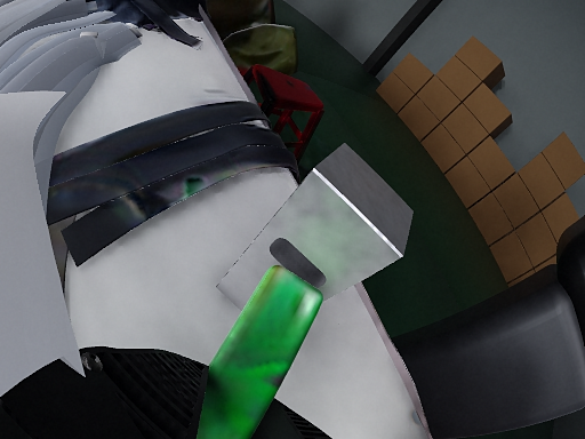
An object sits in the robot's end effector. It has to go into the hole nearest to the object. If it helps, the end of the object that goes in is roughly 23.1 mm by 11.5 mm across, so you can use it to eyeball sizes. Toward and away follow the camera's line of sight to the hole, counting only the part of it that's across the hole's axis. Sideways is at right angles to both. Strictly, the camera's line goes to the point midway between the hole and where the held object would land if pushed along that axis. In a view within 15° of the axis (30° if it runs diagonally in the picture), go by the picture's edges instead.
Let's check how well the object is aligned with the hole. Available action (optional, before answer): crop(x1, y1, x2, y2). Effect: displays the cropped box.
crop(140, 100, 450, 410)
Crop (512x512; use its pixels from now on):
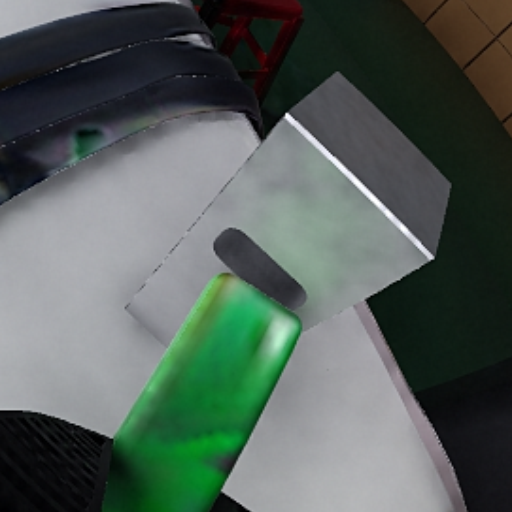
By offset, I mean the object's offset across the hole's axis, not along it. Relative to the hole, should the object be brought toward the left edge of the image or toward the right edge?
It should be brought toward the left edge.
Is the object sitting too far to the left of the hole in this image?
No
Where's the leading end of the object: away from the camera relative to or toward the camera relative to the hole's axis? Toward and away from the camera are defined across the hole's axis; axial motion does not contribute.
away
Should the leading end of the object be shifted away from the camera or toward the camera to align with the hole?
toward
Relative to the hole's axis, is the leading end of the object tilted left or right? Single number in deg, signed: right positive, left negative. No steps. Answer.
-6
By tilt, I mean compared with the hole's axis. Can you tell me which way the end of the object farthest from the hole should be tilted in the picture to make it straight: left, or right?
Left
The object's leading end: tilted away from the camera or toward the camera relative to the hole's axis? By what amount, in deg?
toward, 14 deg
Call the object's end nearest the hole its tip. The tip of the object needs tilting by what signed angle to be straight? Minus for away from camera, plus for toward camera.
-14°
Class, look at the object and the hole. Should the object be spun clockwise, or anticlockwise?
clockwise
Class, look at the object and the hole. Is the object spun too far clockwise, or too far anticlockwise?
anticlockwise
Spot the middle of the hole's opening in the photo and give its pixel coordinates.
[258, 272]
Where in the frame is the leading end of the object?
[260, 296]
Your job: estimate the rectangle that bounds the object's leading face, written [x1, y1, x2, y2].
[218, 267, 304, 323]
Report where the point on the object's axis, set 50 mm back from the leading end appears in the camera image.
[142, 497]
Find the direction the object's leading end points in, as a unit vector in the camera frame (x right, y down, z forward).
[0.45, -0.69, 0.56]
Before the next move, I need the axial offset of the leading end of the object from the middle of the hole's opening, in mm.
2 mm
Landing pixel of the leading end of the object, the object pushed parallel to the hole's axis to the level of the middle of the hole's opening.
[264, 290]
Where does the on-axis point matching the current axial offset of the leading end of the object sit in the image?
[254, 278]
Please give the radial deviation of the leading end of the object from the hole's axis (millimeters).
5 mm
